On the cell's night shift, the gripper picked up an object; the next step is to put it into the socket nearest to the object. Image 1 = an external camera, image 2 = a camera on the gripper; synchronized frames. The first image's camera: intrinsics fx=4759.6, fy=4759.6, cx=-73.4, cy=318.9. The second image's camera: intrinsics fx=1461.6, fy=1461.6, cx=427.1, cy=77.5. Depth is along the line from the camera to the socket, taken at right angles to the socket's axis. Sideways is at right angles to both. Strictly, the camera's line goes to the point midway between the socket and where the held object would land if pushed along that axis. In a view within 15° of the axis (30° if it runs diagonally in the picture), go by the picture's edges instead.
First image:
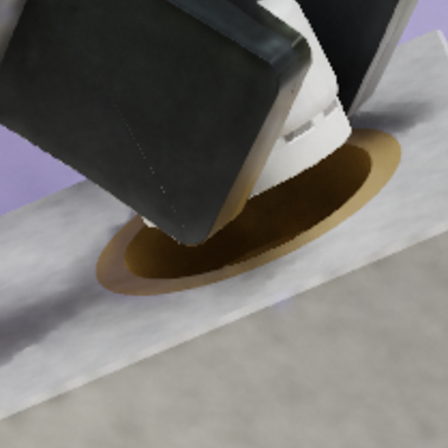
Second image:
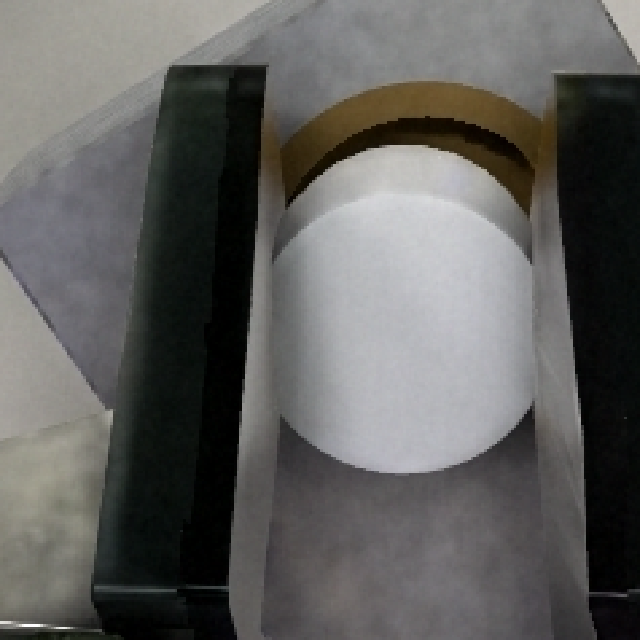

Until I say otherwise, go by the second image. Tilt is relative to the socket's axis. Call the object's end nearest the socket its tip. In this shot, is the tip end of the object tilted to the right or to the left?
It's tilted to the right.

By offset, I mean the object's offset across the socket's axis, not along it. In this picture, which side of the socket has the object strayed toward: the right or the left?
It has strayed toward the left.

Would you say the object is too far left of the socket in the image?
Yes

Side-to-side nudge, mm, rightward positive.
1 mm

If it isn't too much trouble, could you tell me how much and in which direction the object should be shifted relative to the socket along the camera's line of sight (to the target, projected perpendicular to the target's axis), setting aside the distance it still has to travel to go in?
1 mm away from the camera

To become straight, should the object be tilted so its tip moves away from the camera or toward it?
It should be tilted so its tip moves away from the camera.

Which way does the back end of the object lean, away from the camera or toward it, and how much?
Away from the camera, 3 degrees.

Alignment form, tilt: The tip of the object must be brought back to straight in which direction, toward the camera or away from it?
The tip must be brought back 3° away from the camera.
